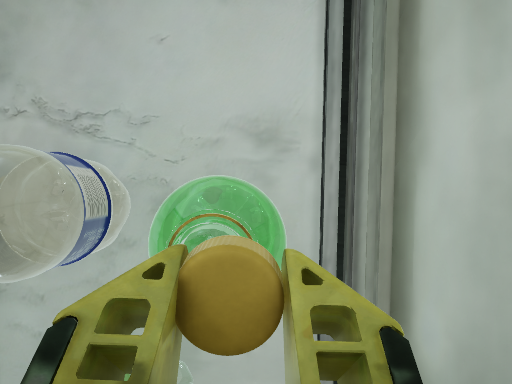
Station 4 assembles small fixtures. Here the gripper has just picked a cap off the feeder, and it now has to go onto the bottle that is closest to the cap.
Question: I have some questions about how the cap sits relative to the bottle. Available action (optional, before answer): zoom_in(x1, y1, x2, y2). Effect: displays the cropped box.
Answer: zoom_in(120, 164, 340, 384)
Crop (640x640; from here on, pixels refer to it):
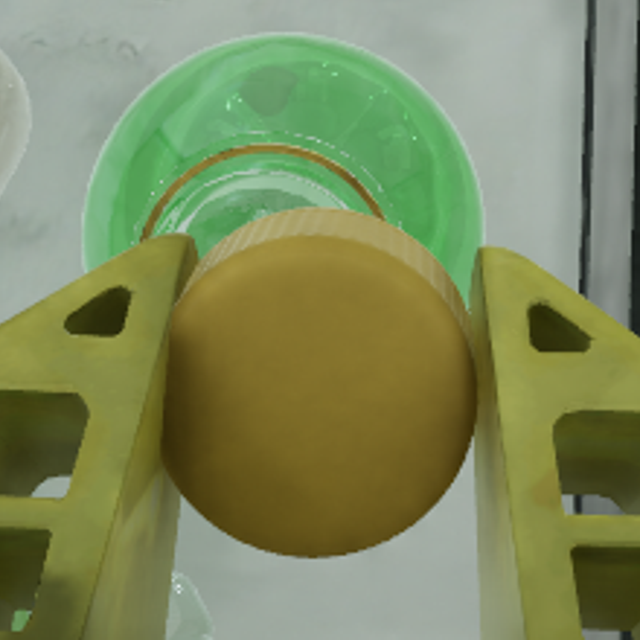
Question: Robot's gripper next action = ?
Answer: Tilt the cap's back end 2 degrees right and 5 degrees toward the top of the picture, pivoting on its leading end. Move the cap 7 mm left and 5 mm toward the top of the picture. Then slide it straight on.
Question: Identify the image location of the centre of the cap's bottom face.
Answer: x=319, y=360
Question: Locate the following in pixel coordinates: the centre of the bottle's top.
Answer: x=259, y=291
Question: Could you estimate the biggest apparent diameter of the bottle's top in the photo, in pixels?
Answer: 239
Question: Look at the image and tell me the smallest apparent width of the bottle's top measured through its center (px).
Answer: 234
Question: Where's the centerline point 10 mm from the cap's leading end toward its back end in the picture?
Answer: x=313, y=392
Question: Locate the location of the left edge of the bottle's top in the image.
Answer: x=139, y=291
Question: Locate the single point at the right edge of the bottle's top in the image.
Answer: x=379, y=290
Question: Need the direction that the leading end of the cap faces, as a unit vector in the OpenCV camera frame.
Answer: [0.00, -0.09, 1.00]
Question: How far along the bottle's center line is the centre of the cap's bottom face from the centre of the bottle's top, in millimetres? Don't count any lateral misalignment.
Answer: Hard to tell from nearly end-on: roughly 1 to 17 mm. A look from the side would settle it.
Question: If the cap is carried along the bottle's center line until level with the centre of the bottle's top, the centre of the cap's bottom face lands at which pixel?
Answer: x=322, y=337
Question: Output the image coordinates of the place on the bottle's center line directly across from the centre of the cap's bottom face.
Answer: x=251, y=309
